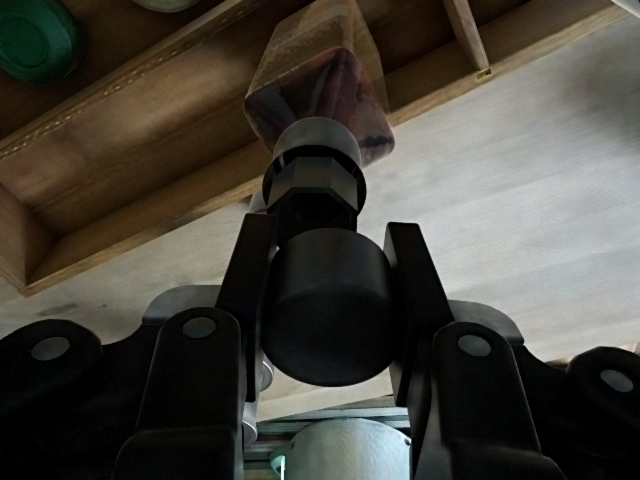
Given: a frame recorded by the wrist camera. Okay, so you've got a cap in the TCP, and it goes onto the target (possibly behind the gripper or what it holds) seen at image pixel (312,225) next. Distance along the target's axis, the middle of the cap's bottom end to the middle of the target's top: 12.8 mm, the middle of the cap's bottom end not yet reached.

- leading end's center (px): (330,279)
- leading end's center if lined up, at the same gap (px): (308,261)
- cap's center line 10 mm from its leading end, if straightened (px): (329,312)
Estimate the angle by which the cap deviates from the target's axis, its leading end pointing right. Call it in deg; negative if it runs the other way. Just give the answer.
-1
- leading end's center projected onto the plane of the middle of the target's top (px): (331,243)
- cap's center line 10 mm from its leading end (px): (330,311)
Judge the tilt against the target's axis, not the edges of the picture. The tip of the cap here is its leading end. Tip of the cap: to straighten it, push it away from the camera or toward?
Toward
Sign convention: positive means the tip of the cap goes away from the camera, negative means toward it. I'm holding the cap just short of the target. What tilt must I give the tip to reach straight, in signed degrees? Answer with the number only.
-2
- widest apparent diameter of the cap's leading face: 124 px
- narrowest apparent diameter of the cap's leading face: 96 px
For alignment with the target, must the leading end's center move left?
yes
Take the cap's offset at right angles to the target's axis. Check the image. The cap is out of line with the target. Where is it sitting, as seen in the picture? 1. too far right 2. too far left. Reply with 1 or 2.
1
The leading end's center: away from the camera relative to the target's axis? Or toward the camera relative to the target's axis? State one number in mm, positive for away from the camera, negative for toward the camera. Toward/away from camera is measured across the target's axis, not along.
4.7
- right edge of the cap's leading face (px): (392,282)
